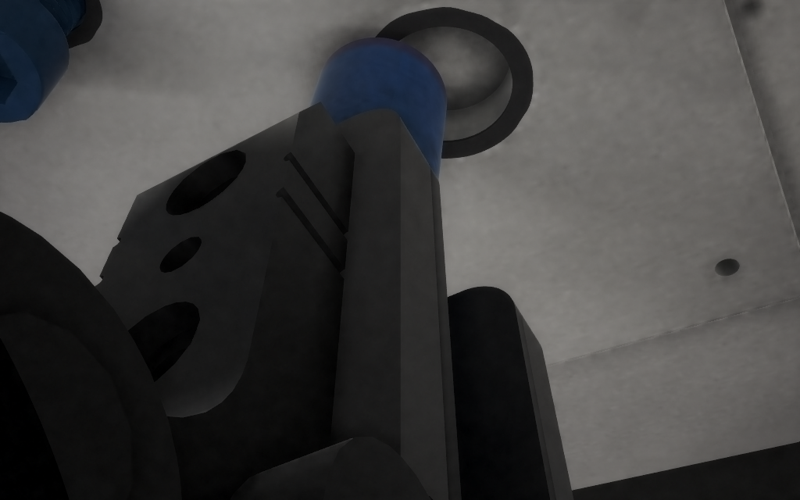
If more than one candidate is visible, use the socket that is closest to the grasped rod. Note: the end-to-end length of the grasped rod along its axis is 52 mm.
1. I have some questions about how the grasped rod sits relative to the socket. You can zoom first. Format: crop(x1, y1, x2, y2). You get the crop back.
crop(160, 0, 580, 420)
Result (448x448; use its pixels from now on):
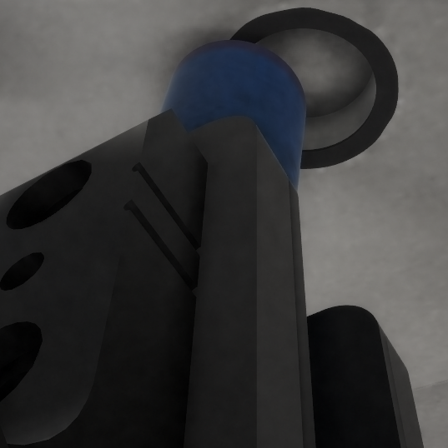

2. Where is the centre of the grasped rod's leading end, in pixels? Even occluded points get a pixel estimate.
[237, 102]

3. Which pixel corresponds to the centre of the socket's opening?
[303, 92]

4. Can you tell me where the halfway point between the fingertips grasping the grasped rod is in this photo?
[222, 337]

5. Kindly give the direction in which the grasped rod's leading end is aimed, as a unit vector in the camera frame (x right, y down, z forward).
[0.10, -0.66, 0.74]

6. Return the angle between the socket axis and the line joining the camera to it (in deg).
30°

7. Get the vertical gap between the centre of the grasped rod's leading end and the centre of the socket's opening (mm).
4.8 mm

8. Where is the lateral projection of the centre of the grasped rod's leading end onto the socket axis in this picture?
[301, 113]

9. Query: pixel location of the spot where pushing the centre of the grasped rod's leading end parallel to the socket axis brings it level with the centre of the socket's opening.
[241, 81]

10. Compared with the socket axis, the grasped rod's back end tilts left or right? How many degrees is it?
left, 1°

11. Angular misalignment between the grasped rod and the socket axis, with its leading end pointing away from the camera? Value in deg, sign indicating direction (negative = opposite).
-1

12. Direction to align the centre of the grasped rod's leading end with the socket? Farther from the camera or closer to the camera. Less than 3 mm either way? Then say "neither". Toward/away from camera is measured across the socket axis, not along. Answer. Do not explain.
neither

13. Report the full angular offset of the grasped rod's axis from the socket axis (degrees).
1°
